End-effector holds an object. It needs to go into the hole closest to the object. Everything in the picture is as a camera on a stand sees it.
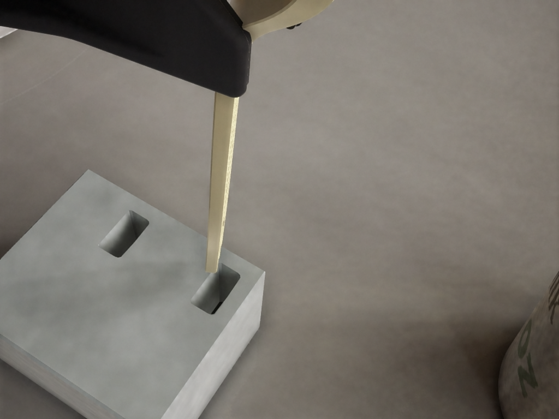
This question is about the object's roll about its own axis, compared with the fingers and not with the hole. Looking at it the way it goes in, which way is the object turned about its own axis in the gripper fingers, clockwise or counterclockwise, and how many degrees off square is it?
24° counterclockwise
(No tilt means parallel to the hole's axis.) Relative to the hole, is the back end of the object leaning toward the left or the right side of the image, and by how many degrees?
Toward the right side, 3 degrees
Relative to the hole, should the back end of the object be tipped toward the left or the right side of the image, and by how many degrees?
Toward the left side, 3 degrees
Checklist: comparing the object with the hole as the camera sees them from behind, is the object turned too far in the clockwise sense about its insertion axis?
No
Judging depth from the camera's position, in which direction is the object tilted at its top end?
Toward the camera's position
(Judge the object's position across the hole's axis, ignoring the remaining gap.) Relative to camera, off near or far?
Far
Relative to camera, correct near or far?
Near
